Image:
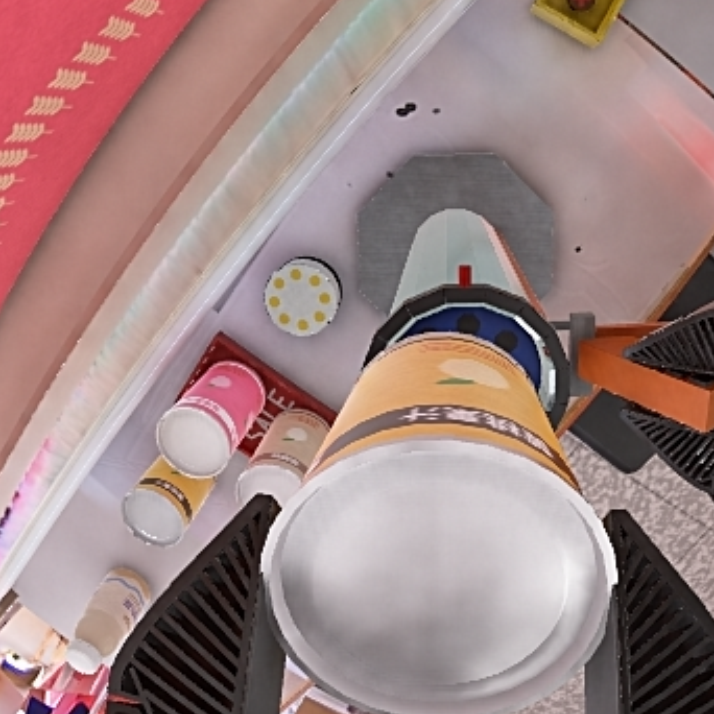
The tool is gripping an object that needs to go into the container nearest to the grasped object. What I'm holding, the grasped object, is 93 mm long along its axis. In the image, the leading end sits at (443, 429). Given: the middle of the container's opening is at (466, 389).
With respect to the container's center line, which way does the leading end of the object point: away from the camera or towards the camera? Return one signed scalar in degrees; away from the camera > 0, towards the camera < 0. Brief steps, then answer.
If it were straight, the object would be seen about 26° from end-on
It's seen about 19° from end-on
Its tail end leans 26 - 19 = 7° towards the camera, so its leading end points away from the camera
So: 7
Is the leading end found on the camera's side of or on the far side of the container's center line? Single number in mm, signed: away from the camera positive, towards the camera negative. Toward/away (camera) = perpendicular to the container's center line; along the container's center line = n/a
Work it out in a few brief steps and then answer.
Leading end at (443, 429), container at (466, 389)
Gap along the axis ≈ 42.1 mm
Pushed straight in, it lands at (444, 378)
Its miss has a component of 10.9 px towards the camera
Scale that way ≈ 2.5 px/mm
Offset = 10.9 / 2.5 = 4.4 mm
So: -4.4
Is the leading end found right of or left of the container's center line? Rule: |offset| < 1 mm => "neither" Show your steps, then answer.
Leading end at (443, 429), container at (466, 389)
Gap along the axis ≈ 42.1 mm
Pushed straight in, it lands at (444, 378)
Its miss has a component of 21.9 px left
Scale that way ≈ 2.72 px/mm
Offset = 21.9 / 2.72 = 8.1 mm
So: Left
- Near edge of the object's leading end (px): (440, 331)
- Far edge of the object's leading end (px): (446, 517)
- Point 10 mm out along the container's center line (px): (467, 399)
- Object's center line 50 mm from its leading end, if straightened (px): (442, 521)
